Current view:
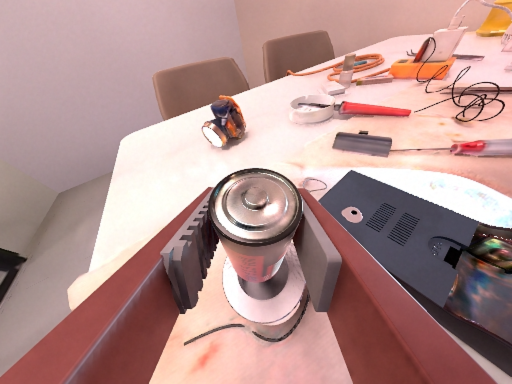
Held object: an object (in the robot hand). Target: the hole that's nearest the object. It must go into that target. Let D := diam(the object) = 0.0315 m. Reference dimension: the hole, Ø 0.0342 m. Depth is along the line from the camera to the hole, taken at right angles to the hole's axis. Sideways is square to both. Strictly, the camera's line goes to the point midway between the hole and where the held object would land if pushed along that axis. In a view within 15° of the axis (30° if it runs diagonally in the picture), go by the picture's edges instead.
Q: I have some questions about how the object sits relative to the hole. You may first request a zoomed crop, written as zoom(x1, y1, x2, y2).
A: zoom(150, 120, 350, 320)
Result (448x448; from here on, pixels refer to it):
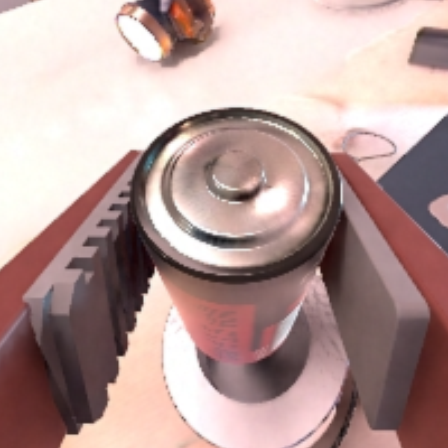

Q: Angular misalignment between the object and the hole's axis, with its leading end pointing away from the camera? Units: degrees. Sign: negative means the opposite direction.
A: 7

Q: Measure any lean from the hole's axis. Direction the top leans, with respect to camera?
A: Toward the camera.

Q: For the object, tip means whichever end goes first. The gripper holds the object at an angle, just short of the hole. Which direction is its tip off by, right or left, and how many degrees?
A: Left, 7 degrees

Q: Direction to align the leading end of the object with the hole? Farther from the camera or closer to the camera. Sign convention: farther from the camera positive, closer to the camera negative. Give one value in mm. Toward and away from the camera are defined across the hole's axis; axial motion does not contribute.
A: -5
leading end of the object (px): (238, 299)
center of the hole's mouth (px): (251, 333)
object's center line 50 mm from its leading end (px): (236, 203)
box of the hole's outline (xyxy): [195, 277, 310, 403]
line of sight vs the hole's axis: 17 deg
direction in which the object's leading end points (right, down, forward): [0.01, 0.63, 0.77]
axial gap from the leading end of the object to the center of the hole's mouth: 13 mm
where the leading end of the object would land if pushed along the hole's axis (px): (245, 315)
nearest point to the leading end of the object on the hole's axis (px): (244, 318)
